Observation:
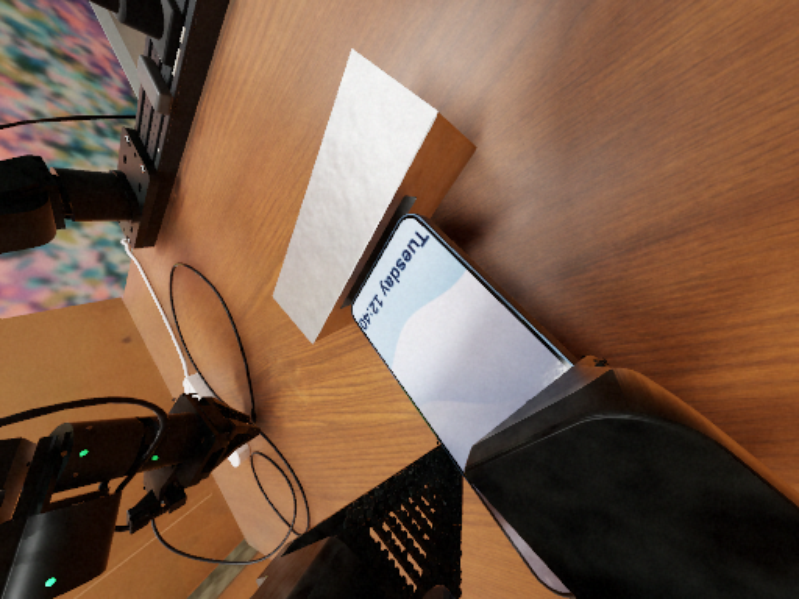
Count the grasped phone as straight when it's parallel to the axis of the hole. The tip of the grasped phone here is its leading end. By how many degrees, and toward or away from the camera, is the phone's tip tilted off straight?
9 degrees, away from the camera.
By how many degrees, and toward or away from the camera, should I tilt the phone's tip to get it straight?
9 degrees, toward the camera.
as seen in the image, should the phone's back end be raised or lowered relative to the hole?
it should be raised.
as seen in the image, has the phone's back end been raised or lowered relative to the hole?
it's been lowered.
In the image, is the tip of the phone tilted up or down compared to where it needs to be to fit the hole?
up
